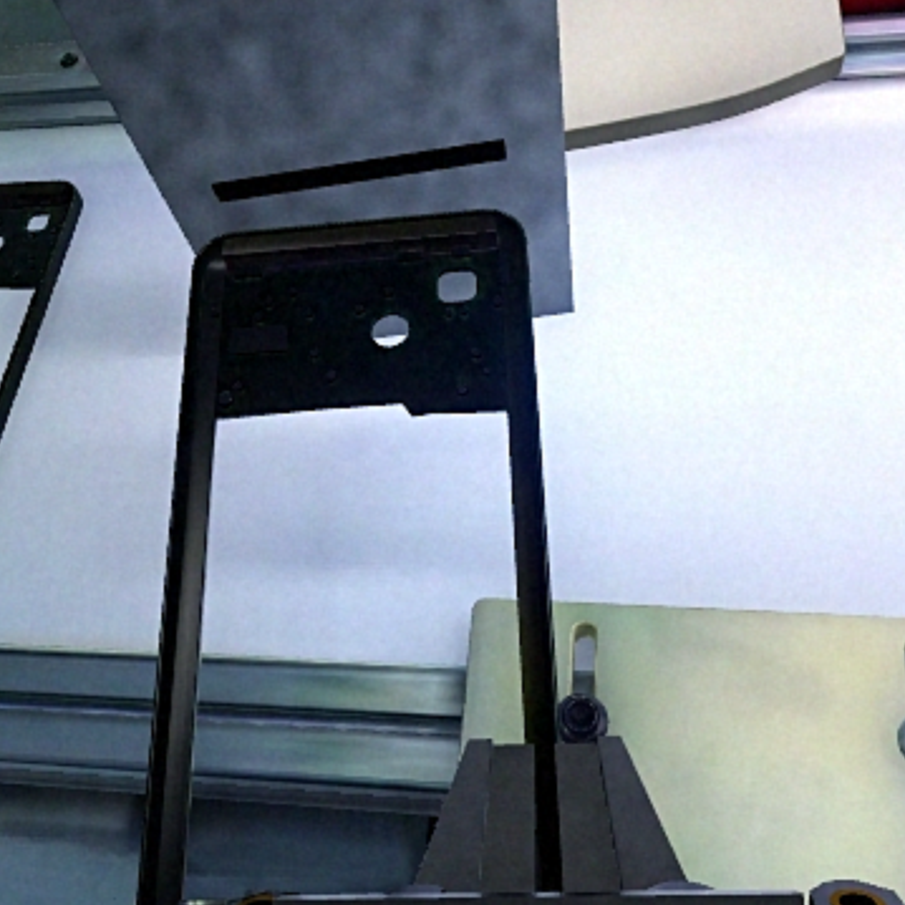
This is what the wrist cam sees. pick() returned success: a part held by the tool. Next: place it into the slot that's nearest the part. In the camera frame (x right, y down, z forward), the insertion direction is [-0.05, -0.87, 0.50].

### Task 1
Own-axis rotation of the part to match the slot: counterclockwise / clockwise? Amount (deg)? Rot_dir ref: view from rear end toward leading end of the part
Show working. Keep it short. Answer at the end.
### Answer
Across its leading end, its midline runs from (217, 239) to (505, 213)
Matched to the slot, that would run from (218, 242) to (504, 210)
So it's rolled about 2° clockwise
So: counterclockwise, 2°

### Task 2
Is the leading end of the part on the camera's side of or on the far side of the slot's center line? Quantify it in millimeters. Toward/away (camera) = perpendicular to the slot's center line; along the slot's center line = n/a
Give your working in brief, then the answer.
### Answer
Leading end at (358, 226), slot at (357, 171)
Gap along the axis ≈ 34.6 mm
Pushed straight in, it lands at (358, 126)
Its miss has a component of 45.0 px towards the camera
Scale that way ≈ 2.89 px/mm
Offset = 45.0 / 2.89 = 15.6 mm
So: camera's side, 15.6 mm

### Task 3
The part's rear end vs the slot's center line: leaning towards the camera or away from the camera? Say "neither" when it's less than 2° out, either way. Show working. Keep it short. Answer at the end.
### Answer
If it were straight, the part would be seen about 47° from end-on
It's seen about 55° from end-on
Its rear end leans 55 - 47 = 8° away from the camera, so its leading end points towards the camera
So: away

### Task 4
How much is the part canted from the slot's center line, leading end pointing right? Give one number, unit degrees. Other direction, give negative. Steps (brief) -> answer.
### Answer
Leading end at (358, 226)
50 mm back along its center line: (357, 415)
If it were straight, that would be at (360, 400)
The difference has a component of 3.4 px left
At about 4.58 px/mm, that's 3.4 / 4.58 = 0.7 mm
Its rear end leans asin(0.7 / 50) = 1° that way, so its leading end points right
So: 1

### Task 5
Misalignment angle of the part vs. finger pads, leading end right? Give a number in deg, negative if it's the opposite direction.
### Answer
0
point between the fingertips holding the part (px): (547, 804)
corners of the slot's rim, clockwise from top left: (210, 183), (504, 138), (506, 159), (219, 202)
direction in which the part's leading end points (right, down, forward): [-0.02, -0.93, 0.38]
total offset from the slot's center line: 15.6 mm
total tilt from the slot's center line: 8°
